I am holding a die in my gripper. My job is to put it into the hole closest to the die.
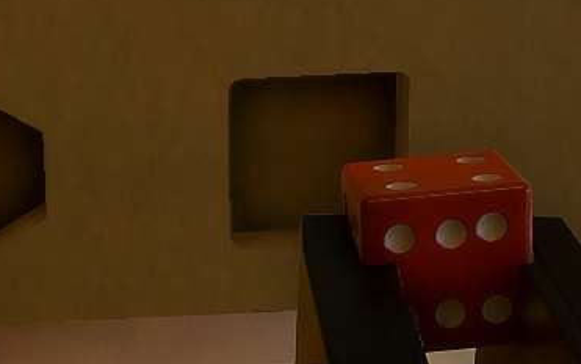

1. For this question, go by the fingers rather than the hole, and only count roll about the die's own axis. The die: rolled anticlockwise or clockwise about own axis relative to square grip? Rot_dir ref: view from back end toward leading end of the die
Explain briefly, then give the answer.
Across its leading end, its midline runs from x=341, y=238 to x=500, y=222
Square in the fingers, that would run from x=341, y=230 to x=500, y=230
So it's rolled about 5° anticlockwise
So: Anticlockwise
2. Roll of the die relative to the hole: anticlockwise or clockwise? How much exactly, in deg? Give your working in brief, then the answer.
Across its leading end, its midline runs from x=341, y=238 to x=500, y=222
Matched to the hole, that would run from x=341, y=234 to x=501, y=226
So it's rolled about 3° anticlockwise
So: 3 degrees anticlockwise
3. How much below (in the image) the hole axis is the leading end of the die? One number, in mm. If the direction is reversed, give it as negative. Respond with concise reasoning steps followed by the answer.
Leading end at x=421, y=230, hole at x=319, y=162
Gap along the axis ≈ 39.0 mm
Pushed straight in, it lands at x=357, y=145
Its miss has a component of 16.6 px toward the top of the picture
Scale that way ≈ 8.68 px/mm
Offset = 16.6 / 8.68 = 1.9 mm
So: -1.9
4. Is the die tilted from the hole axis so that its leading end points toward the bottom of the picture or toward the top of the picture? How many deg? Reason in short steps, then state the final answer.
Leading end at x=421, y=230
10 mm back along its center line: x=443, y=257
If it were straight, that would be at x=442, y=258
The difference has a component of 1.1 px toward the top of the picture
At about 11.15 px/mm, that's 1.1 / 11.15 = 0.1 mm
Its back end leans asin(0.1 / 10) = 1° that way, so its leading end points toward the bottom of the picture
So: 1 degree down
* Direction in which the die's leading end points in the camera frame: [-0.05, -0.19, 0.98]
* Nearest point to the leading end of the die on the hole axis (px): x=374, y=251
